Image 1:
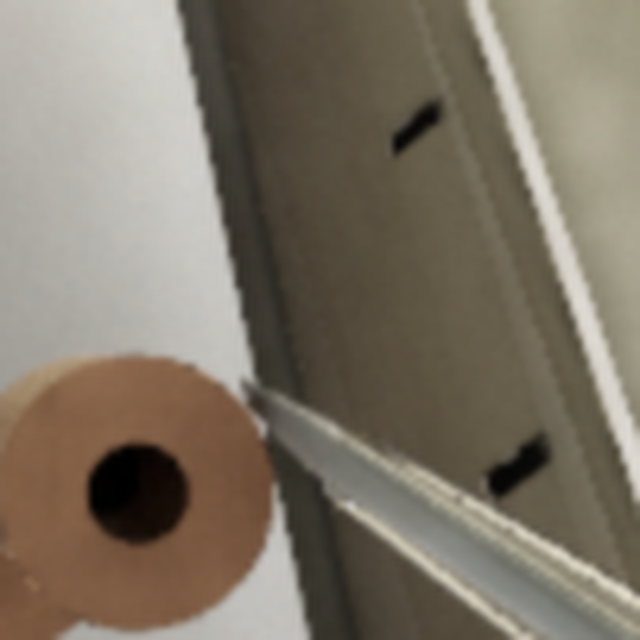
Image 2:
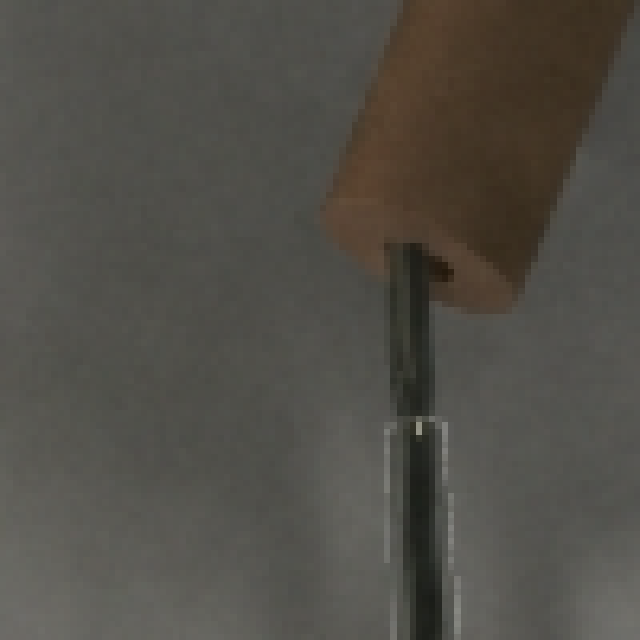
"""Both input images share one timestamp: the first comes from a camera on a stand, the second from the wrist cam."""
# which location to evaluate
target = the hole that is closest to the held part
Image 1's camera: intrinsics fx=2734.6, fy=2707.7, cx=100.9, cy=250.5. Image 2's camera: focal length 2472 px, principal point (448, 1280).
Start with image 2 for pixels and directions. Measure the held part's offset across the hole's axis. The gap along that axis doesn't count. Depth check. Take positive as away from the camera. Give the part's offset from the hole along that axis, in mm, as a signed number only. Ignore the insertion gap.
-8.6
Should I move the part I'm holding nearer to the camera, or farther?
I should move it farther.
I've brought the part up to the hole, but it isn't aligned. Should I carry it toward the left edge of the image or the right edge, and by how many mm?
The right edge, 1.3 mm
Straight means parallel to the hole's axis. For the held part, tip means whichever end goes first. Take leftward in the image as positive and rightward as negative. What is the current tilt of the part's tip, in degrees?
24°
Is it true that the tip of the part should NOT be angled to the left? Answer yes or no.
yes
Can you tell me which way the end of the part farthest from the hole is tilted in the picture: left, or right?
Right
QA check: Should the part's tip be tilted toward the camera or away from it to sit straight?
The tip should be tilted 6° toward the camera.
